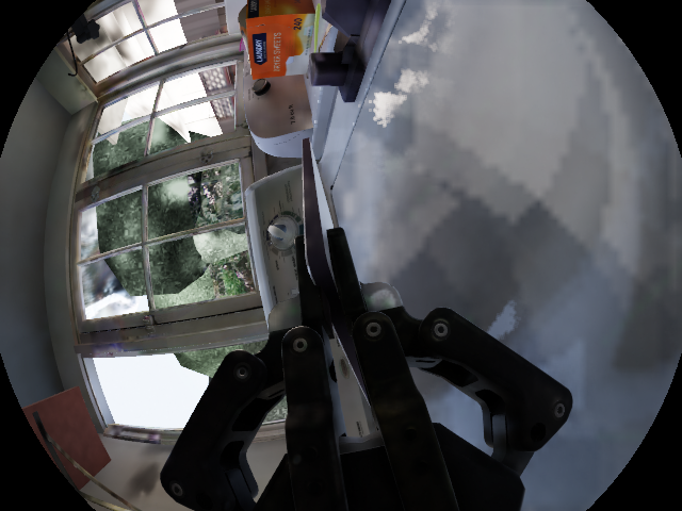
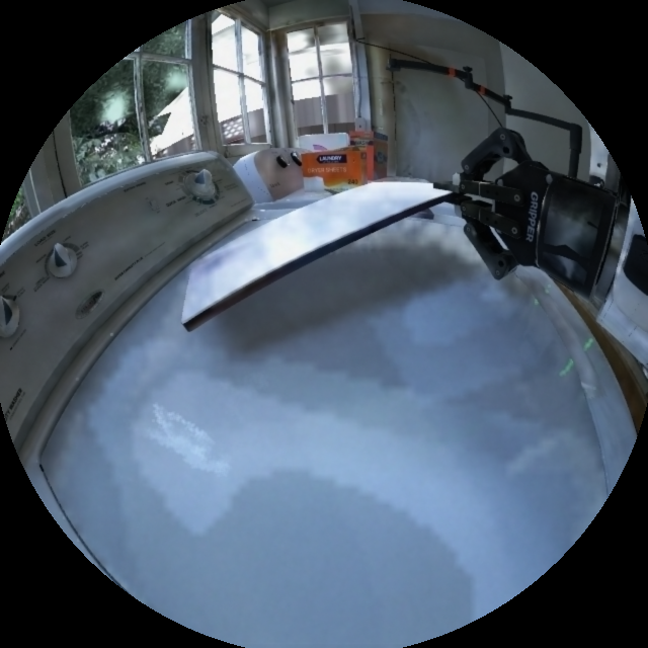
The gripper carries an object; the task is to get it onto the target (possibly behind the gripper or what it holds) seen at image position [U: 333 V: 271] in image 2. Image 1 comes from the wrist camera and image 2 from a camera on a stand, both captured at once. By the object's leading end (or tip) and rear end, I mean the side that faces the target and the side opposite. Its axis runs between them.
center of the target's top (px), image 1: (404, 334)
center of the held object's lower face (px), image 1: (353, 309)
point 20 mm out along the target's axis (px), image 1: (383, 340)
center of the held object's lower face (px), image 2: (321, 221)
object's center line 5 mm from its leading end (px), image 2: (319, 216)
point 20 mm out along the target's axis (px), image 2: (332, 251)
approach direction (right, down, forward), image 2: [0.08, 0.75, 0.66]
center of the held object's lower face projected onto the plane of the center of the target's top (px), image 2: (324, 255)
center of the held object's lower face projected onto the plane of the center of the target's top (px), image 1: (390, 299)

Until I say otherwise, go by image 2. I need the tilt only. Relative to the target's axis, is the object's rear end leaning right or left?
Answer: left

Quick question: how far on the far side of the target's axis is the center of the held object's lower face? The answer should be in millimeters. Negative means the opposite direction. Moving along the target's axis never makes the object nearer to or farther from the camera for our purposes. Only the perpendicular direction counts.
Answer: 35

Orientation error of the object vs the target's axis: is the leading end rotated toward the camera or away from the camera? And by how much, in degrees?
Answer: 1.3 deg toward

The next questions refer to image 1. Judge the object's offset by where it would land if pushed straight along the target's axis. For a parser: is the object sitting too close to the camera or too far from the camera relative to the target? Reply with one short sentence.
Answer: It is too far from the camera.

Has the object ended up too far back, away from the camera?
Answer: Yes
